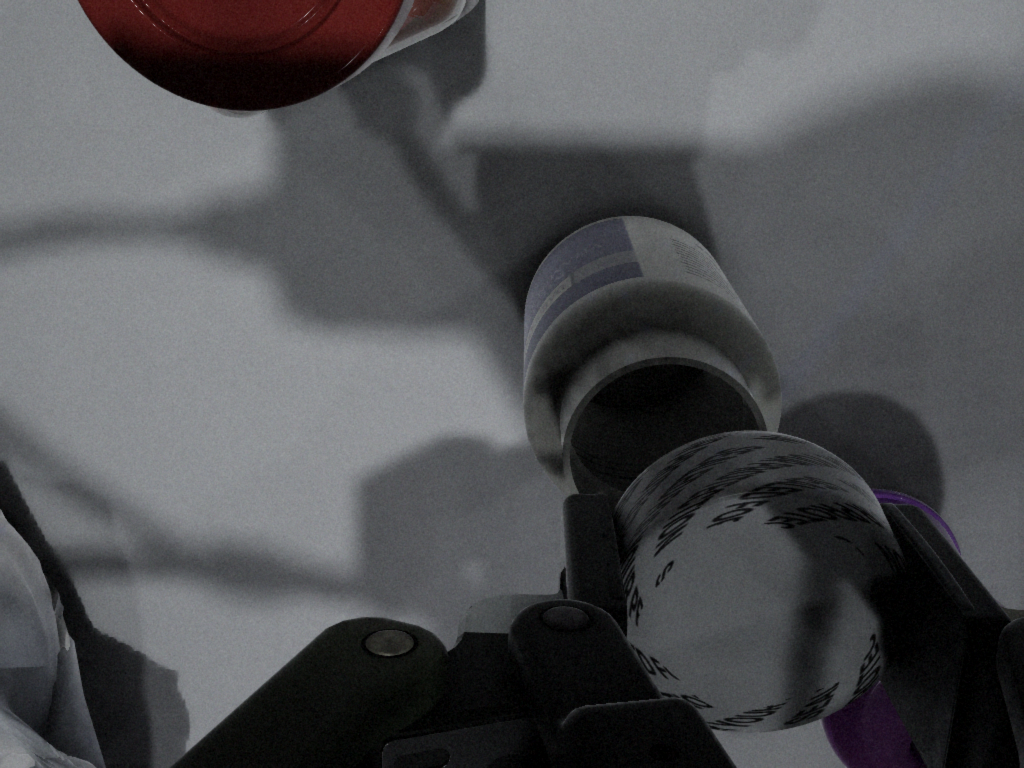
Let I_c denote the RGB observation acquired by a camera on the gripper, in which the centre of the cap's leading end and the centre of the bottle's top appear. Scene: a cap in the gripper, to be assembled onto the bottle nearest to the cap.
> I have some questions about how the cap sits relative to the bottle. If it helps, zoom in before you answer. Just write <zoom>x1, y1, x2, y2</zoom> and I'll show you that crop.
<zoom>410, 218, 960, 768</zoom>
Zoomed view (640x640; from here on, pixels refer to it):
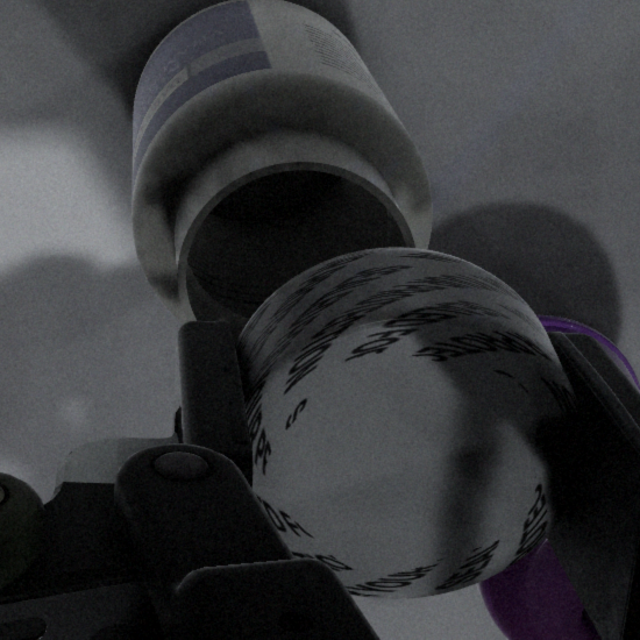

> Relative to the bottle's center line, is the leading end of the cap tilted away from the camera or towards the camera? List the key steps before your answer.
Leading end at (384, 384)
10 mm back along its center line: (397, 433)
If it were straight, that would be at (399, 424)
The difference has a component of 7.7 px away from the camera
At about 7.62 px/mm, that's 7.7 / 7.62 = 1.0 mm
Its back end leans asin(1.0 / 10) = 6° that way, so its leading end points towards the camera
So: towards

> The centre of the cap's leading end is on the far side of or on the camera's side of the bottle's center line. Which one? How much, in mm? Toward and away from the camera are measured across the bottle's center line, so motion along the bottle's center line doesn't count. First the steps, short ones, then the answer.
Leading end at (384, 384), bottle at (297, 275)
Gap along the axis ≈ 26.3 mm
Pushed straight on, it lands at (352, 295)
Its miss has a component of 35.8 px away from the camera
Scale that way ≈ 6.53 px/mm
Offset = 35.8 / 6.53 = 5.5 mm
So: far side, 5.5 mm

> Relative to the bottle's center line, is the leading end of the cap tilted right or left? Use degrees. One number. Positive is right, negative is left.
3
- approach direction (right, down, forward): [0.01, -0.34, 0.94]
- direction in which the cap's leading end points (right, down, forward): [0.03, -0.44, 0.90]
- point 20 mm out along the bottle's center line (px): (314, 338)
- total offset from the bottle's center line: 8.5 mm
